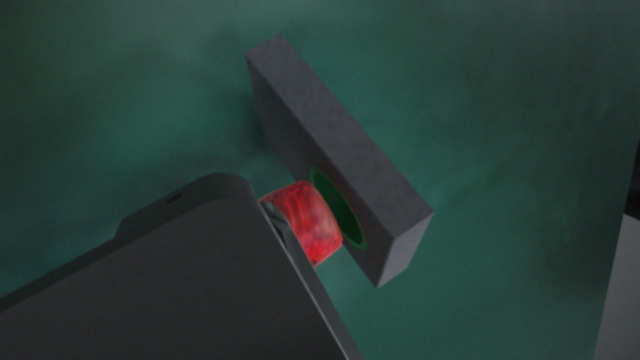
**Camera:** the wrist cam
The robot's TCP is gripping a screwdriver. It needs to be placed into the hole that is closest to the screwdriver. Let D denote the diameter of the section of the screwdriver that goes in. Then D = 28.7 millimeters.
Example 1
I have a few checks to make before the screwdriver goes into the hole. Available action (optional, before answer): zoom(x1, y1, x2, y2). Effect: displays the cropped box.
zoom(260, 110, 440, 290)
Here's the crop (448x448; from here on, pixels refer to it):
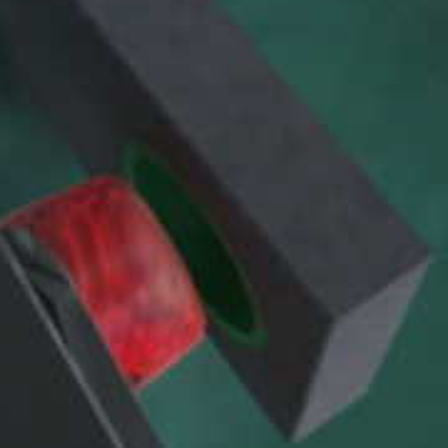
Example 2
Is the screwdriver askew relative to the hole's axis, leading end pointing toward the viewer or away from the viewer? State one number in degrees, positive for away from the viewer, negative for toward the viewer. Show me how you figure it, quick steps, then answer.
If it were straight, the screwdriver would be seen about 77° from end-on
It's seen about 81° from end-on
Its rear end leans 81 - 77 = 4° away from the viewer, so its leading end points toward the viewer
=> -4
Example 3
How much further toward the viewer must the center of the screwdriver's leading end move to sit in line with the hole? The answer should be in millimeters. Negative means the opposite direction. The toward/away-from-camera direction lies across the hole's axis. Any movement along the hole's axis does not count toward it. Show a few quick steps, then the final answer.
Leading end at (163, 250), hole at (191, 245)
Gap along the axis ≈ 7.4 mm
Pushed straight in, it lands at (206, 222)
Its miss has a component of 25.1 px toward the viewer
Scale that way ≈ 1.71 px/mm
Offset = 25.1 / 1.71 = 14.7 mm
=> -14.7
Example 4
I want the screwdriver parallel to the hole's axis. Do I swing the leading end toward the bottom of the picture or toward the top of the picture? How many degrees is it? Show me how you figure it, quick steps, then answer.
Leading end at (163, 250)
10 mm back along its center line: (100, 287)
If it were straight, that would be at (102, 290)
The difference has a component of 3.2 px toward the top of the picture
At about 7.37 px/mm, that's 3.2 / 7.37 = 0.4 mm
Its rear end leans asin(0.4 / 10) = 2° that way, so its leading end points toward the bottom of the picture
=> 2° up
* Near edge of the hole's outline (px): (214, 231)
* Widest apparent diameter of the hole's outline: 209 px
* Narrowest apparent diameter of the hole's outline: 50 px
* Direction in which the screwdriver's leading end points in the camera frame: [0.86, -0.49, 0.17]
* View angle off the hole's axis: 76°
